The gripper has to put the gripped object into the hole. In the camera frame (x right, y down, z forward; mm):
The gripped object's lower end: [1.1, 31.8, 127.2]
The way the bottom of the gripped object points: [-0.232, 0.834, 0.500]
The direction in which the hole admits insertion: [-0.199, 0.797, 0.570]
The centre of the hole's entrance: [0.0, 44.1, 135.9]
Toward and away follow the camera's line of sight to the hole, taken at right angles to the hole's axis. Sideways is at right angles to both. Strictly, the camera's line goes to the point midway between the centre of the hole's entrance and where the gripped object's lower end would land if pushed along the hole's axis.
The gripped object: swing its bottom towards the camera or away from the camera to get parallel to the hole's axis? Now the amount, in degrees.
Away, 5°
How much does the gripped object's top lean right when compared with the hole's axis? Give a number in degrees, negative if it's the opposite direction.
+1
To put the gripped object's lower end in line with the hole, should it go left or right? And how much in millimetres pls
Right, 1.8 mm
